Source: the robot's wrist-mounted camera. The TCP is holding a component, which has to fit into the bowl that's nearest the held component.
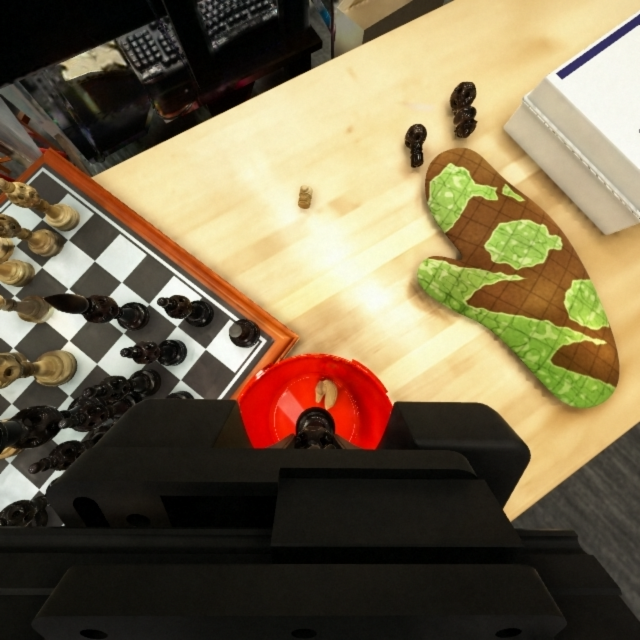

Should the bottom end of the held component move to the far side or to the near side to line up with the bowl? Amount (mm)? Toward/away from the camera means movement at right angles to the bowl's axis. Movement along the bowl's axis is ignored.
Far side, 12.6 mm
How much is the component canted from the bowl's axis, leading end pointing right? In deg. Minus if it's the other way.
0
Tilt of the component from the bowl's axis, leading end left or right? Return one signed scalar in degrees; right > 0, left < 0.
0
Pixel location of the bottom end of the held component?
(315, 427)
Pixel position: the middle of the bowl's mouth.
(314, 443)
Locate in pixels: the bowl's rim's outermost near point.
(313, 355)
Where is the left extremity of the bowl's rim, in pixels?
(226, 446)
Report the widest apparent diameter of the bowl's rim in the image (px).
184 px
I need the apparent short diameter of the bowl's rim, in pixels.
171 px
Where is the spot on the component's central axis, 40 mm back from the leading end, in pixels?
(316, 445)
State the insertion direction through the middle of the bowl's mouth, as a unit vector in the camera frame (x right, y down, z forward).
[-0.03, 0.15, 0.99]
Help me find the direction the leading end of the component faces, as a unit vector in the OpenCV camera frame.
[-0.03, 0.16, 0.99]
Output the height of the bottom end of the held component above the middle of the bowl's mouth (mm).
3.4 mm
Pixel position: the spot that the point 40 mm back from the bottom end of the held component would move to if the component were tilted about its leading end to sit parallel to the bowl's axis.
(315, 446)
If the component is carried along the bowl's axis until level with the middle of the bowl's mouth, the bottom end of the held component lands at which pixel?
(315, 426)
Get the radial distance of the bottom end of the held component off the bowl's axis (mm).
12.6 mm
